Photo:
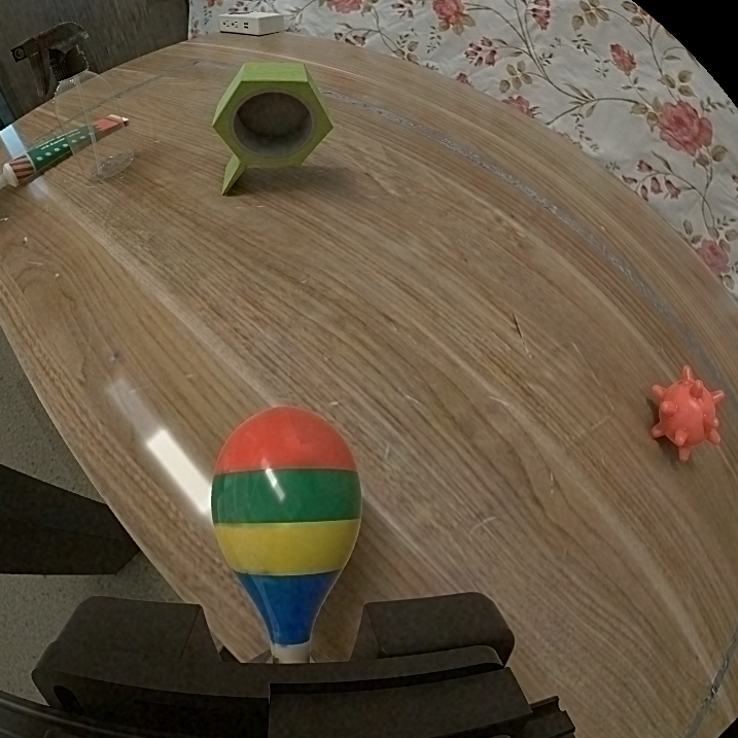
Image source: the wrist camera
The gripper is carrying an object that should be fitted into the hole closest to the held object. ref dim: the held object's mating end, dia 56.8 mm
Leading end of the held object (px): [284, 407]
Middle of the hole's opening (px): [272, 124]
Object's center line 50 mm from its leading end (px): [287, 536]
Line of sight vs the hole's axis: 26°
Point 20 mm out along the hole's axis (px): [272, 136]
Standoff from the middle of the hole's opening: 228.0 mm
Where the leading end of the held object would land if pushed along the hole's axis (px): [277, 129]
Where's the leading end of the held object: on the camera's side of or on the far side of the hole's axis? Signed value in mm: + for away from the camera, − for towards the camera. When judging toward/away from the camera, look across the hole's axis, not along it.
+4.6
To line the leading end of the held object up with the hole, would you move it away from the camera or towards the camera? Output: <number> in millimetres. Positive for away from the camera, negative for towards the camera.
-4.6
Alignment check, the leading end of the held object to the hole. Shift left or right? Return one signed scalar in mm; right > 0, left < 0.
-3.4
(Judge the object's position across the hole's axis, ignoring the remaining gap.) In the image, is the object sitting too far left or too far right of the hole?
Right
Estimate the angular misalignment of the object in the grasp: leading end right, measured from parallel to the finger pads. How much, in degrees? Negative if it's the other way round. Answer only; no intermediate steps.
-1
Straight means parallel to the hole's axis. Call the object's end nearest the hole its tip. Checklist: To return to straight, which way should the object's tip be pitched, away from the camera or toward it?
The tip should be pitched 7° away from the camera.
